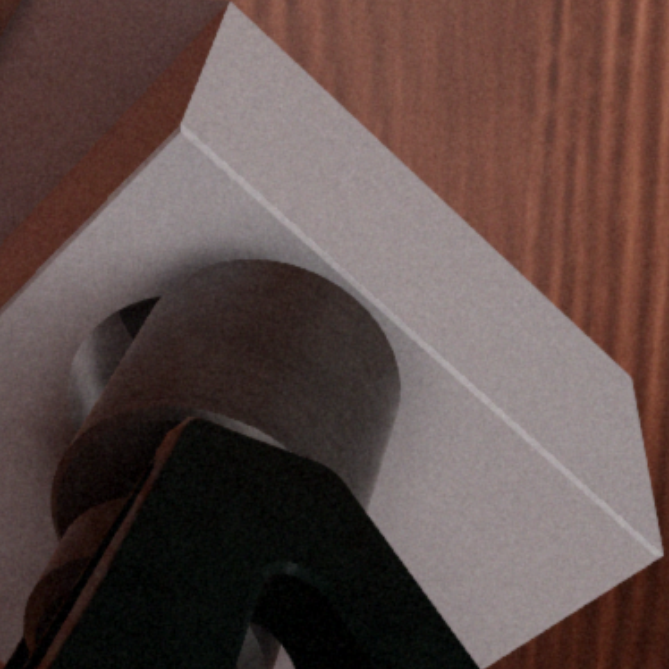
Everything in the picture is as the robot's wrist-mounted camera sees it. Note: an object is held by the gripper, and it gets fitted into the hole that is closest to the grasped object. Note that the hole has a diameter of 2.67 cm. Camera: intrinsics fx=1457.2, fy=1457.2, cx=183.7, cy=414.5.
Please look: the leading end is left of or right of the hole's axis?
Right
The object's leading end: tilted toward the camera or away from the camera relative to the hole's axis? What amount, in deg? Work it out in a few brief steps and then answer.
If it were straight, the object would be seen about 33° from end-on
It's seen about 36° from end-on
Its tail end leans 36 - 33 = 3° away from the camera, so its leading end points toward the camera
=> Toward, 3 deg
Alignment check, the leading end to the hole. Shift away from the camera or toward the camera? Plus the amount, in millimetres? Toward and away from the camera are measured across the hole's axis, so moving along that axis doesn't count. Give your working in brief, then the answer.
Leading end at [269, 373], hole at [194, 408]
Gap along the axis ≈ 5.8 mm
Pushed straight in, it lands at [275, 342]
Its miss has a component of 82.8 px toward the camera
Scale that way ≈ 8.29 px/mm
Offset = 82.8 / 8.29 = 10.0 mm
=> Away, 10.0 mm
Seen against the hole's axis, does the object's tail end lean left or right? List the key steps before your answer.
Leading end at [269, 373]
10 mm back along its center line: [243, 432]
If it were straight, that would be at [257, 432]
The difference has a component of 14.2 px left
At about 11.09 px/mm, that's 14.2 / 11.09 = 1.3 mm
Its tail end leans asin(1.3 / 10) = 7° that way, so its leading end points right
=> Left
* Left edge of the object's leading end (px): [144, 333]
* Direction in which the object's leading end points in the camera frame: [0.28, -0.55, 0.78]
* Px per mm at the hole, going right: 9.7
